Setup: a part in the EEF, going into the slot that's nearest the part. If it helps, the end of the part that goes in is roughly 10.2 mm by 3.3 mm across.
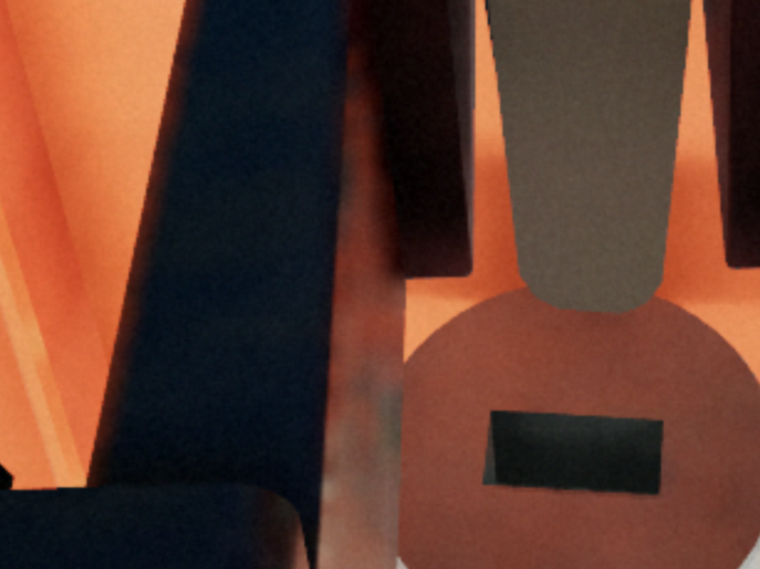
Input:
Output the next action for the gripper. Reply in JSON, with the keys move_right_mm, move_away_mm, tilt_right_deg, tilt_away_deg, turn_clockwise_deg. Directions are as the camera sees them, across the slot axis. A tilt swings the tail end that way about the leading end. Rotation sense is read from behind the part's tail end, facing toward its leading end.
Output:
{"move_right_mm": -1.7, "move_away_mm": 1.5, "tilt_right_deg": 0, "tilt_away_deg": 2, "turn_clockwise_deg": 0}
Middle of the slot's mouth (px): (573, 451)
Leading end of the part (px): (592, 291)
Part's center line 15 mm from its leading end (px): (588, 162)
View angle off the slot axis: 31°
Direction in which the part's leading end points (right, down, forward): [0.03, 0.71, 0.71]
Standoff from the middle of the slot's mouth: 23 mm
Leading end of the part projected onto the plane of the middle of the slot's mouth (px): (596, 468)
